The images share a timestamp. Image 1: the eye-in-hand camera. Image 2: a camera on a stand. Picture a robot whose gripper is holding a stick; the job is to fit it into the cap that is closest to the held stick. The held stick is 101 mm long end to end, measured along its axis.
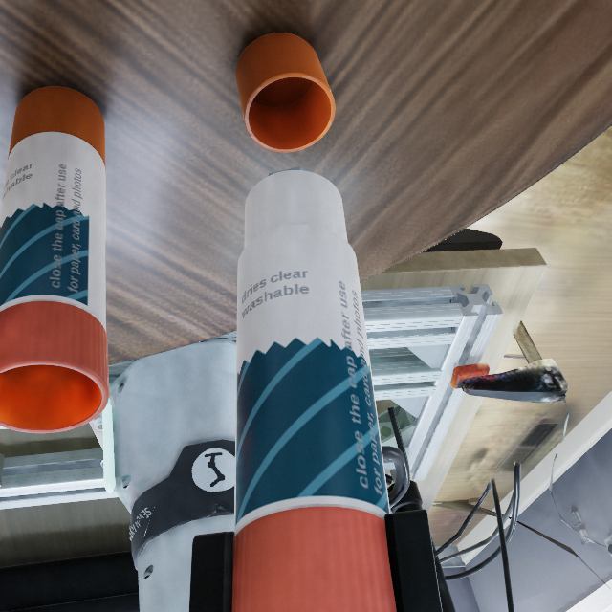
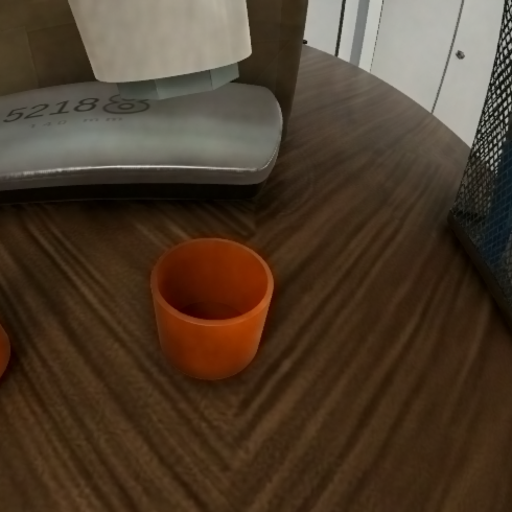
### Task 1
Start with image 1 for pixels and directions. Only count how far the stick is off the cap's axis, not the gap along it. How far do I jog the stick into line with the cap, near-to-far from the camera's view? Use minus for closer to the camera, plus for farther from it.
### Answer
+5.9 mm
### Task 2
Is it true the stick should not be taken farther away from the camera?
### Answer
No
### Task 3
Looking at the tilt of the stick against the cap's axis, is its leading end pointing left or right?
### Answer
Right
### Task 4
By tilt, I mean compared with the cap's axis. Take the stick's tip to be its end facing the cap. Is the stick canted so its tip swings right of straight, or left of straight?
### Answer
Right
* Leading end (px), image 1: (293, 197)
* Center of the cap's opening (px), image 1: (290, 114)
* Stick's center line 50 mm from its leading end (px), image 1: (303, 367)
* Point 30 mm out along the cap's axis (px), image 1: (309, 181)
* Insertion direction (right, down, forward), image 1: [-0.18, -0.74, 0.64]
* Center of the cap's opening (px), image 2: (212, 276)
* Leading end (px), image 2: (176, 79)
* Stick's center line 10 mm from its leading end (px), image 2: (163, 22)
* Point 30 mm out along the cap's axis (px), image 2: (216, 149)
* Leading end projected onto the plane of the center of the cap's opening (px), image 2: (184, 260)
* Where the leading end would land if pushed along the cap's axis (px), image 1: (268, 102)
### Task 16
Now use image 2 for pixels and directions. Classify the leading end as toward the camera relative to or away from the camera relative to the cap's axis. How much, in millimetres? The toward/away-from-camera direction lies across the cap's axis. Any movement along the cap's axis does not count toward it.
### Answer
Away, 5.0 mm
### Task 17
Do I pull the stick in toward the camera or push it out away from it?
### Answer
Pull it in toward the camera, 5.0 mm.
